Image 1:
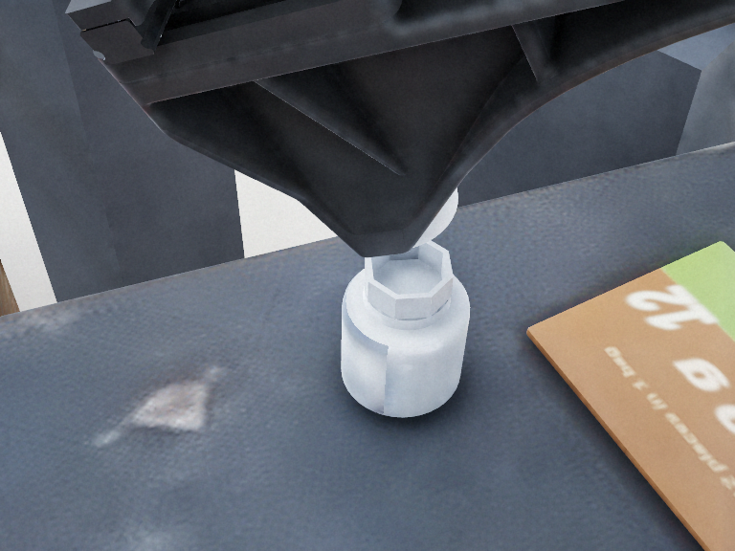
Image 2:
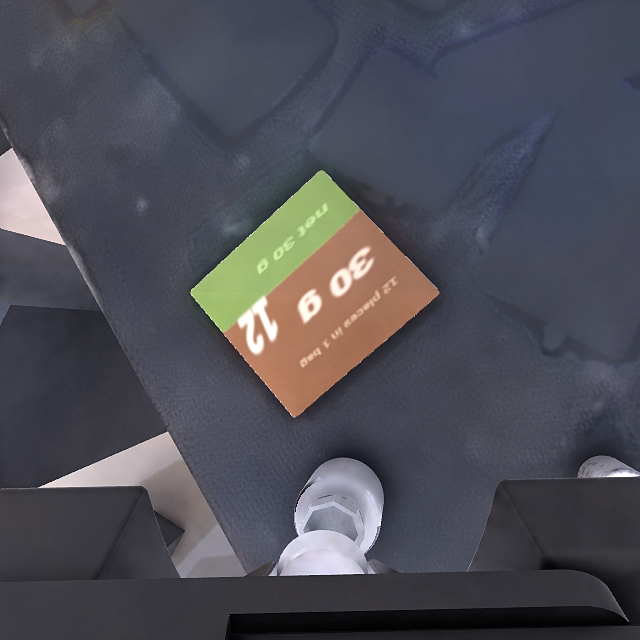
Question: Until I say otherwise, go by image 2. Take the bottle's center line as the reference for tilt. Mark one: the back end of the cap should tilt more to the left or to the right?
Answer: left

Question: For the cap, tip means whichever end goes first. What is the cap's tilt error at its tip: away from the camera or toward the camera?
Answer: The tip is off by 5° toward the camera.

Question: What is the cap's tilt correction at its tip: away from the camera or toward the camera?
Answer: The tip needs 5° away from the camera.

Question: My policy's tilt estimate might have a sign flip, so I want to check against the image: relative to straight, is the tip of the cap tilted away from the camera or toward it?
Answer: The tip is tilted toward the camera.

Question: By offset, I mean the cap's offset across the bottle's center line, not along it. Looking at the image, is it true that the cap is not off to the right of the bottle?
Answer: No

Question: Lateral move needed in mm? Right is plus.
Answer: -1.0 mm

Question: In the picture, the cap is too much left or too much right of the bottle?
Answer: Too much right

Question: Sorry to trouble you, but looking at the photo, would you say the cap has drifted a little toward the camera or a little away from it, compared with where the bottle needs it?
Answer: away

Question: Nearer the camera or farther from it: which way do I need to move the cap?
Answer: Nearer the camera.

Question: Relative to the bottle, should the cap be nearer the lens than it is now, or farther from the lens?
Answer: Nearer
